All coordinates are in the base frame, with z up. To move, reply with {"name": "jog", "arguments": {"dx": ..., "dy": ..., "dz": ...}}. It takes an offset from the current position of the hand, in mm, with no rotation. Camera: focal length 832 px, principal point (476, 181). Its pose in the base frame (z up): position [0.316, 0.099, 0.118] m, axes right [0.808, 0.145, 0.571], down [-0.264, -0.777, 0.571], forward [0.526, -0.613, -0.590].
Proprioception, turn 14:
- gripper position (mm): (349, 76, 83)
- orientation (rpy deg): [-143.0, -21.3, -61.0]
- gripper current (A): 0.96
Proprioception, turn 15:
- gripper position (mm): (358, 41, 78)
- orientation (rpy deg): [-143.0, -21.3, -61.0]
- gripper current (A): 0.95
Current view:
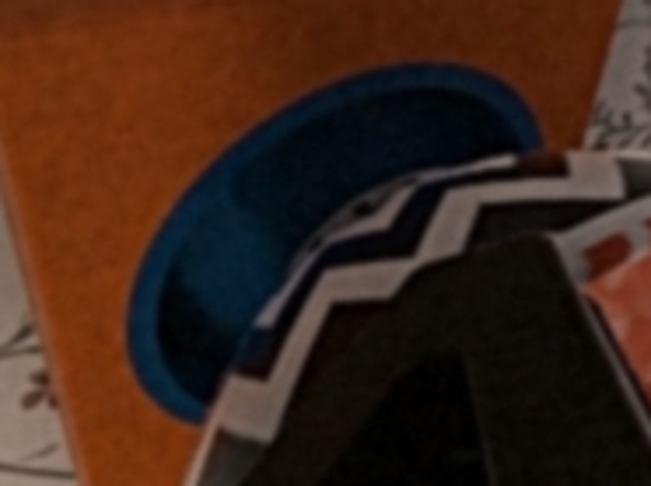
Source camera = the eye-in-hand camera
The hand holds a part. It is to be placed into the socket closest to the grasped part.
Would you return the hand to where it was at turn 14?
{"name": "jog", "arguments": {"dx": -9, "dy": 35, "dz": 5}}
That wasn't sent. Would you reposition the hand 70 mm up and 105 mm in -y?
{"name": "jog", "arguments": {"dx": 0, "dy": -105, "dz": 70}}
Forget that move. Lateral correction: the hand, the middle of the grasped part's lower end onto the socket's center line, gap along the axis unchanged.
{"name": "jog", "arguments": {"dx": -6, "dy": 1, "dz": 0}}
